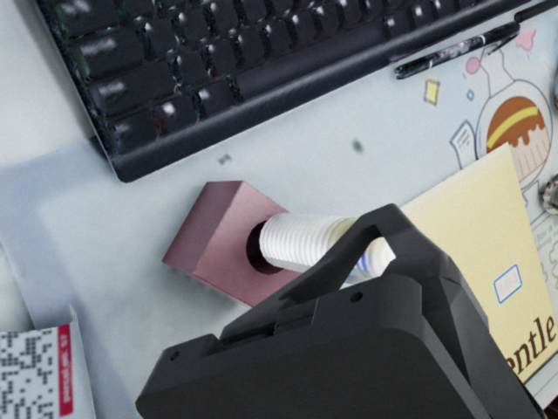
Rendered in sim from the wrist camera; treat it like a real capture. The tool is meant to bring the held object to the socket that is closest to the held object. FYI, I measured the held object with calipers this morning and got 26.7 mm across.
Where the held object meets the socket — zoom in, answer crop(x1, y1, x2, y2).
crop(190, 159, 450, 419)
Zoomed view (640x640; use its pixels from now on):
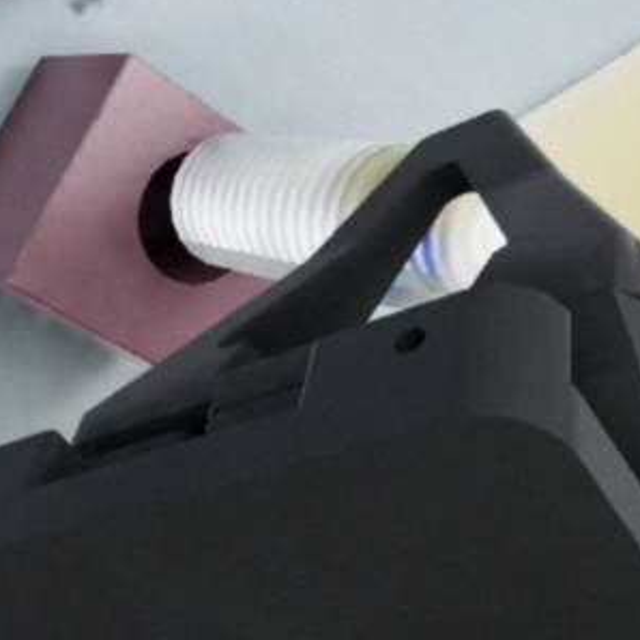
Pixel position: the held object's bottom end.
(224, 199)
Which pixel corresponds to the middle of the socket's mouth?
(198, 217)
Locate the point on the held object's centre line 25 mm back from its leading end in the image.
(293, 209)
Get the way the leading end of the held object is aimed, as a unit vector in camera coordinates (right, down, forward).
[-0.51, -0.02, 0.86]
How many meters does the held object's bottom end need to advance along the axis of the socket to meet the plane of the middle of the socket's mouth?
0.0057 m
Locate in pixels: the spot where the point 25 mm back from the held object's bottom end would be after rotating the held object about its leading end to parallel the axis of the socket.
(291, 210)
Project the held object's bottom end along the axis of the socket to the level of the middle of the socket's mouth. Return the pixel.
(210, 197)
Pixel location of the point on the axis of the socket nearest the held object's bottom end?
(212, 219)
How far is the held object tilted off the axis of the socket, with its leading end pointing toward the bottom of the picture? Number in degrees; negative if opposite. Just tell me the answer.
+1
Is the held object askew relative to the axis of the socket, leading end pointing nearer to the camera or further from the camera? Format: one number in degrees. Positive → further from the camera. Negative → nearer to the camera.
-1
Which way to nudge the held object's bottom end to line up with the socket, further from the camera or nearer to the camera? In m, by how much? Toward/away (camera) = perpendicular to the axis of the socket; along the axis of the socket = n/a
nearer, 0.0018 m
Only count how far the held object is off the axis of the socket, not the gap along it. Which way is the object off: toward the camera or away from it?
Away from the camera, 1.8 mm.
